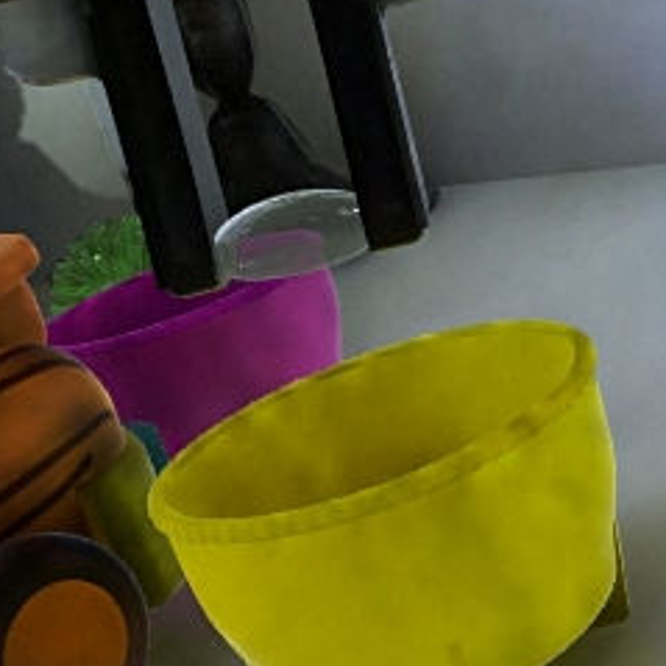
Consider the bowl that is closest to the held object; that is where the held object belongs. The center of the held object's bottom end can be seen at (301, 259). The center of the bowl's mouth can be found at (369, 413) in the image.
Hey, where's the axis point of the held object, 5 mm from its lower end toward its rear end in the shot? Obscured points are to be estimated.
(293, 219)
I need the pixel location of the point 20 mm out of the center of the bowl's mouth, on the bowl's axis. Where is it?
(316, 266)
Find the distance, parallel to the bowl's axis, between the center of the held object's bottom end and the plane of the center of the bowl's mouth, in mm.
23.0 mm
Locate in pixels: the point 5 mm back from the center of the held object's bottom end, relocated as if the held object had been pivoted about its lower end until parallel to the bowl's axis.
(287, 220)
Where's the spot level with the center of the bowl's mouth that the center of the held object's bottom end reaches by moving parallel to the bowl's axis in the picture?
(365, 433)
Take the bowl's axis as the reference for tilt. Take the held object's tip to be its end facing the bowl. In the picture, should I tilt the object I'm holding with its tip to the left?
No
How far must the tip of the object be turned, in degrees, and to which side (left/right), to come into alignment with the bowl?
7 degrees, right
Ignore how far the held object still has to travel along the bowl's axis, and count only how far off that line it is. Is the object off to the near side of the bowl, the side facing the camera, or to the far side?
near
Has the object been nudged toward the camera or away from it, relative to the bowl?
Toward it
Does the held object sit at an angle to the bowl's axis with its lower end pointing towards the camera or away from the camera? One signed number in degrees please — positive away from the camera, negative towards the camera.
-24
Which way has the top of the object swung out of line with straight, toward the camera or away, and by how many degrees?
Away from the camera, 24°
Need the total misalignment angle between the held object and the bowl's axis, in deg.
25°
